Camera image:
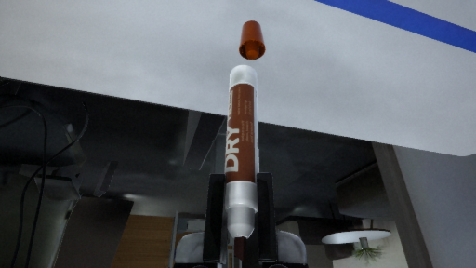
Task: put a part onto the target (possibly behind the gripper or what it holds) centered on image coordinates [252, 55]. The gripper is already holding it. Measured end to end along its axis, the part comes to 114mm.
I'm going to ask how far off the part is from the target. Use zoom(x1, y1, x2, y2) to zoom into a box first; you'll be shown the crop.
zoom(200, 30, 300, 130)
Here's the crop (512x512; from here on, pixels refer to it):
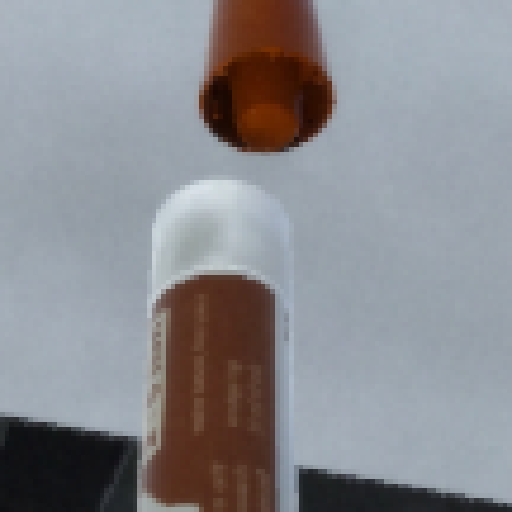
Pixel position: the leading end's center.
(221, 230)
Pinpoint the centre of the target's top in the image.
(268, 130)
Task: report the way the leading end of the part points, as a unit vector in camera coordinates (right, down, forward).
[0.02, -0.81, 0.59]
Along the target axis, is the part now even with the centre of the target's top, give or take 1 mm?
no
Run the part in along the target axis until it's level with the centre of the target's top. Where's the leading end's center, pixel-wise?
(220, 118)
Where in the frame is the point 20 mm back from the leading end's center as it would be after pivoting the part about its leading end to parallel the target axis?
(223, 354)
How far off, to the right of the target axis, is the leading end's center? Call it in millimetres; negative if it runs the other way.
-6.5
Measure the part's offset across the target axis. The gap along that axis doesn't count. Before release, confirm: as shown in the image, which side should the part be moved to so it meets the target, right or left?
Right
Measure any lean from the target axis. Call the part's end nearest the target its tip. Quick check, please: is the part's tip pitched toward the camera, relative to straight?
No
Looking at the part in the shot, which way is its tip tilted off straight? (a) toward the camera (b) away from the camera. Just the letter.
b
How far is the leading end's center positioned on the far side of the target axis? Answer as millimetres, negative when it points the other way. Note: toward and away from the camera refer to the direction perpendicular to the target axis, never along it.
-2.7
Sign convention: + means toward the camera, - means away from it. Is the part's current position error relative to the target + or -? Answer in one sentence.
The error is +.
